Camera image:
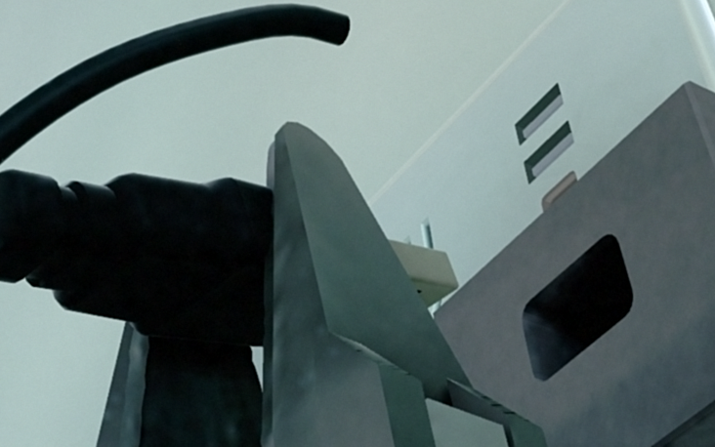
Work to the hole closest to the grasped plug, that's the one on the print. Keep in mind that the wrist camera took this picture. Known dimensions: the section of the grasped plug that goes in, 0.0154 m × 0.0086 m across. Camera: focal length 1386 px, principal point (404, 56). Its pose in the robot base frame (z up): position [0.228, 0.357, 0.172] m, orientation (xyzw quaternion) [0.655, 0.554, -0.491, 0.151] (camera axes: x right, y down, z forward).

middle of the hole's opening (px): (574, 308)
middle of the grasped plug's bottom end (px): (411, 296)
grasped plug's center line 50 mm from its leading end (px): (26, 229)
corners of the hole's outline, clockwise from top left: (519, 309), (614, 226), (637, 306), (536, 389)
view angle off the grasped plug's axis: 37.9°
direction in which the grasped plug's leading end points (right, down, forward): [0.61, 0.24, 0.76]
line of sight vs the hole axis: 51.7°
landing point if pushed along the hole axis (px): (598, 357)
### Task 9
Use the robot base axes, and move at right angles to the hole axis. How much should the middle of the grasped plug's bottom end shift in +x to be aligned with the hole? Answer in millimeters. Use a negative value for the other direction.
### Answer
-7
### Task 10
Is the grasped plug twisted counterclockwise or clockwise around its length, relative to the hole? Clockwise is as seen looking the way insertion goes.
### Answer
clockwise
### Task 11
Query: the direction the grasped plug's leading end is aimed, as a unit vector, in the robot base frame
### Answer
[-0.21, -0.29, -0.93]
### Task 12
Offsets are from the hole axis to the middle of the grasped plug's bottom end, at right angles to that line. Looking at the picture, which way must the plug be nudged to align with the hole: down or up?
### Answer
Up
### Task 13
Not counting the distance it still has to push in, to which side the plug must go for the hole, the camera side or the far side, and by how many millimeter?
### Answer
To the far side, 7 mm.
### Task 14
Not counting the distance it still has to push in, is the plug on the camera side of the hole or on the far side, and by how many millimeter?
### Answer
On the camera side, 7 mm.
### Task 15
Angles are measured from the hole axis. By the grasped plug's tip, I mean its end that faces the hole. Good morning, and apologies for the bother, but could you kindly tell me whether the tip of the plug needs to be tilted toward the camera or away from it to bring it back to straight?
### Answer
Toward
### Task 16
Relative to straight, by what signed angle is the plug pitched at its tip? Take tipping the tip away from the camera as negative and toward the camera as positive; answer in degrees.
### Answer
-20.5°
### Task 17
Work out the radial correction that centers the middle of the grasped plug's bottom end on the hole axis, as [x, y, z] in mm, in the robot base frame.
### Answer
[-6.8, -4.4, 0.0]
